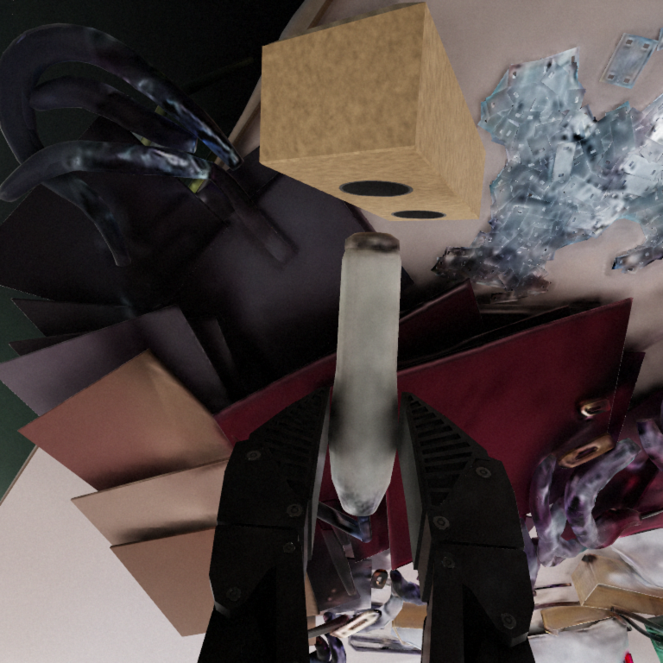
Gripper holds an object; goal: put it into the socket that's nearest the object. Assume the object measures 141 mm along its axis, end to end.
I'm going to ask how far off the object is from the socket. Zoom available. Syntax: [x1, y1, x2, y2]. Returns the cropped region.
[160, 140, 530, 510]
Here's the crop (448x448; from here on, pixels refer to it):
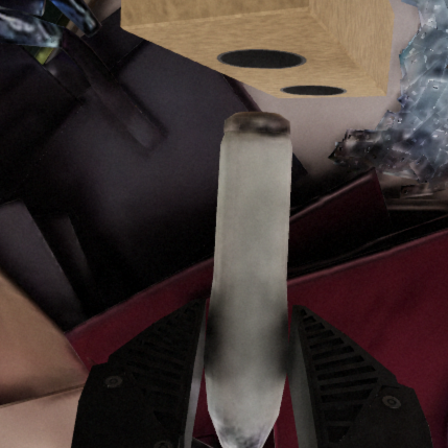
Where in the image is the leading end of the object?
[257, 114]
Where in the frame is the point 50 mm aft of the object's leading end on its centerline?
[250, 255]
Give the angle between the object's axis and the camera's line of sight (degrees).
83°
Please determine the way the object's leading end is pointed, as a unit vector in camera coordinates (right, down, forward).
[0.04, -0.99, -0.12]
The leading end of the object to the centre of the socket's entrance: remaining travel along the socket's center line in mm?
19.8 mm
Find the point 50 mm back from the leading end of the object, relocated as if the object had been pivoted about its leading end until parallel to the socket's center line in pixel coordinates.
[248, 254]
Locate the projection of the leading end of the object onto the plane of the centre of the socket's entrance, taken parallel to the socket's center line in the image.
[261, 55]
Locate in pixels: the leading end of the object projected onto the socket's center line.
[257, 116]
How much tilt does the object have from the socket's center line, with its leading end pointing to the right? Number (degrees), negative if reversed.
-1
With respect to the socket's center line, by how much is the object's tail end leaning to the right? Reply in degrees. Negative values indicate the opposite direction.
1
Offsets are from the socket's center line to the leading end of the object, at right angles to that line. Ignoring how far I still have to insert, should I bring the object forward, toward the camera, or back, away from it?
I should bring it back.
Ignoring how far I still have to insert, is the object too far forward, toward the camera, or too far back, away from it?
It's too far forward.
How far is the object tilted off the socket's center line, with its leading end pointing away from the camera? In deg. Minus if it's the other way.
1
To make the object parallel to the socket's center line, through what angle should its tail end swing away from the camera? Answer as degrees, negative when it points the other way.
1
